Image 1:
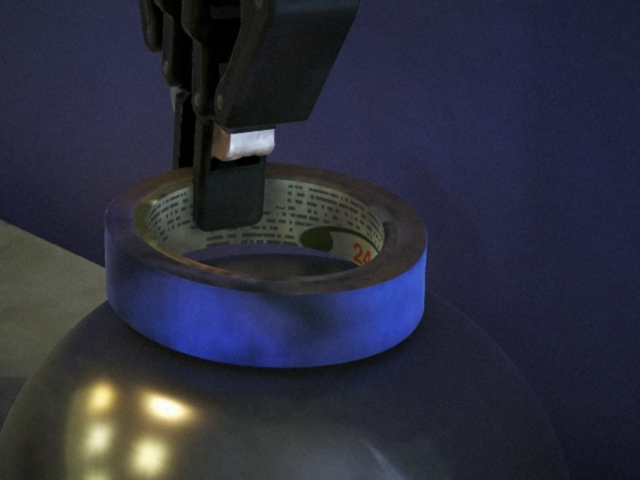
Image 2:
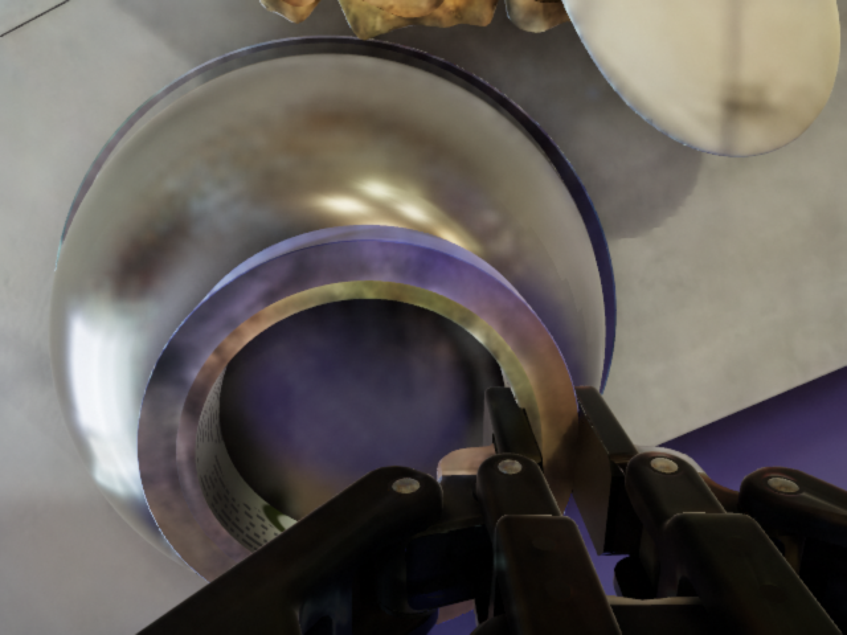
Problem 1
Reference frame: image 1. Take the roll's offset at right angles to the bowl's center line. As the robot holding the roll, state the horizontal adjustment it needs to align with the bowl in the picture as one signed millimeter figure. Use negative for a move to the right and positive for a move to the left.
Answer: -8.3 mm

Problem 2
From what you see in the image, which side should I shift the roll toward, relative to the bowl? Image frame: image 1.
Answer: The right

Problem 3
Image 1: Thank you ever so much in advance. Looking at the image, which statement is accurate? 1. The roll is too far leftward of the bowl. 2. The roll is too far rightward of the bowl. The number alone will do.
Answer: 1

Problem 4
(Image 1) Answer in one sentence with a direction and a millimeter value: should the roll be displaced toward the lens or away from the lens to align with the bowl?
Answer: It should be displaced 10.7 mm toward the lens.

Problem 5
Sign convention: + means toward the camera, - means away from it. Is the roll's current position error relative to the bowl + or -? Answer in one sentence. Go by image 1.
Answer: The error is -.

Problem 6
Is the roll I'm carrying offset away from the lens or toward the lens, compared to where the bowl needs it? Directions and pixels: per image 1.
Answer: It's offset away from the lens.
